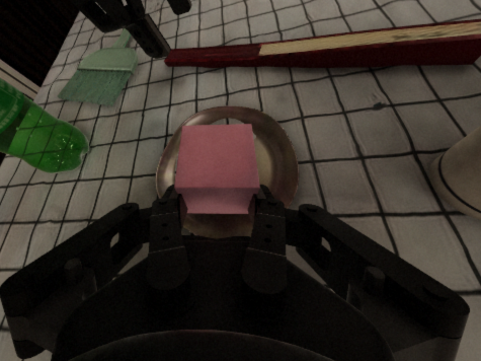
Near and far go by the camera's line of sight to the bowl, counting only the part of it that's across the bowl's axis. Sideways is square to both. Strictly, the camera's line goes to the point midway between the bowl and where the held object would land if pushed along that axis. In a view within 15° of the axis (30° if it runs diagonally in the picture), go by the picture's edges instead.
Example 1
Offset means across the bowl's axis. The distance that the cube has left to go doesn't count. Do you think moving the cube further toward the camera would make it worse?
Yes
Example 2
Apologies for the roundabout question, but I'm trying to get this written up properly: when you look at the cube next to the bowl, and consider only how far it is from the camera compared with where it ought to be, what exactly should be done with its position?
Move it farther from the camera
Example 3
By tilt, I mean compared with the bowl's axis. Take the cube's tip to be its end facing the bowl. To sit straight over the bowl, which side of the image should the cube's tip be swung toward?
Right
